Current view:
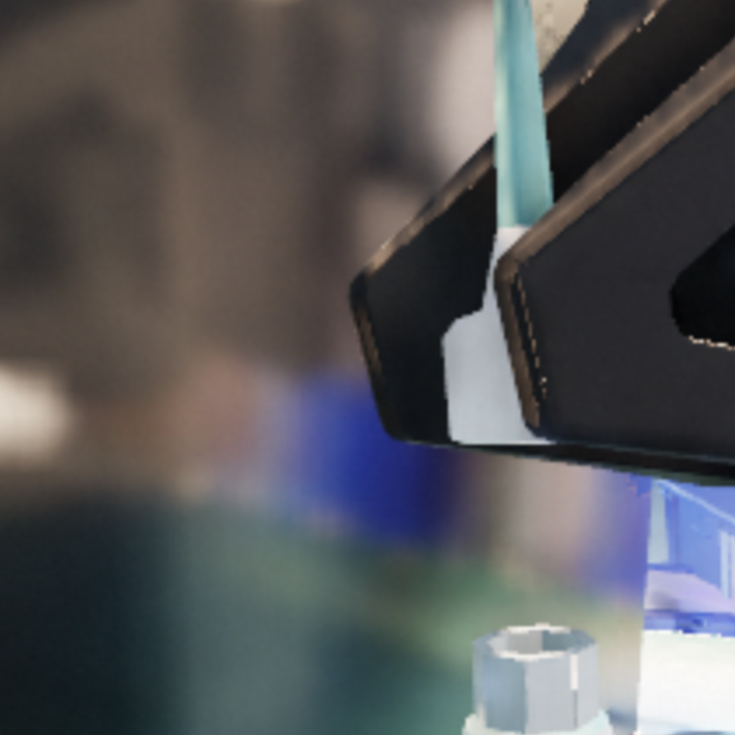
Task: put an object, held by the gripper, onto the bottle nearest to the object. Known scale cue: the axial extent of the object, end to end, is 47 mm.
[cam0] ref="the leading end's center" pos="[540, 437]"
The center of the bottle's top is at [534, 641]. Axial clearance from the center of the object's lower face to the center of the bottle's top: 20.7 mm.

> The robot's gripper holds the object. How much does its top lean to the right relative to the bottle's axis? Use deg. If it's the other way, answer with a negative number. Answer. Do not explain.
-2

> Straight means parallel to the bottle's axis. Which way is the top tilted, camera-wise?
Away from the camera.

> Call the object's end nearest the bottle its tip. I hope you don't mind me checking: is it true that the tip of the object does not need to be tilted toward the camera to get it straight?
Yes

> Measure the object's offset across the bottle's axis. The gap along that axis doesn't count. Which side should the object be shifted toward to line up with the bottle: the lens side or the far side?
the far side

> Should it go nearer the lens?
No

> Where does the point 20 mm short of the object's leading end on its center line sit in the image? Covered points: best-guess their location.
[525, 211]

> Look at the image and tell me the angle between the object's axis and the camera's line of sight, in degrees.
86°

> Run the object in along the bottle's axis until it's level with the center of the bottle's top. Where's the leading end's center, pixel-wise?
[546, 654]

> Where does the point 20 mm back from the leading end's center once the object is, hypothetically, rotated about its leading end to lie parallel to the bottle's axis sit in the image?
[534, 210]

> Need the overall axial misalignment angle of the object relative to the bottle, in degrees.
4°
